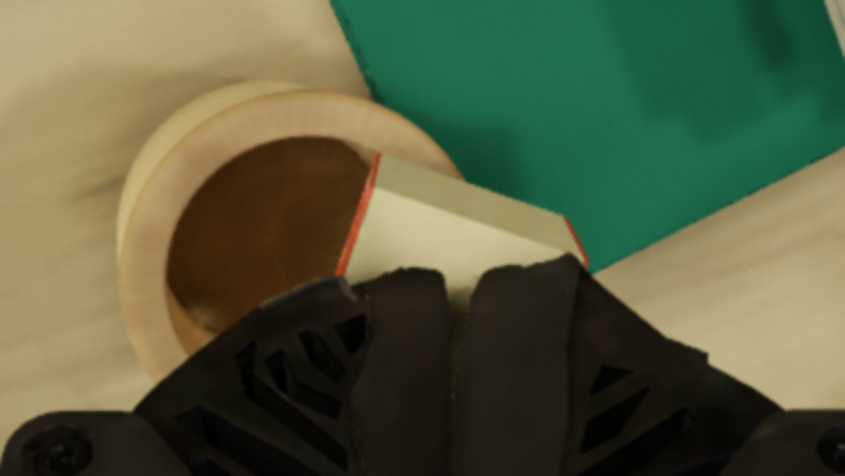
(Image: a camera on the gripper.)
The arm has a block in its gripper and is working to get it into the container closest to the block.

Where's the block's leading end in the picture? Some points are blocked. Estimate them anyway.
(441, 273)
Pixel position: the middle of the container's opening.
(310, 277)
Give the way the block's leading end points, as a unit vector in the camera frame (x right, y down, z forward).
[-0.02, -0.21, 0.98]
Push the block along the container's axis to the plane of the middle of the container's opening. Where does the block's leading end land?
(422, 260)
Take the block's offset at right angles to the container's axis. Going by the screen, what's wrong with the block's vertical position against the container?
It's high
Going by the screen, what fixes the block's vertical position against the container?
Bring it lower
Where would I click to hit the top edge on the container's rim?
(308, 135)
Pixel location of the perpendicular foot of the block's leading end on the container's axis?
(322, 291)
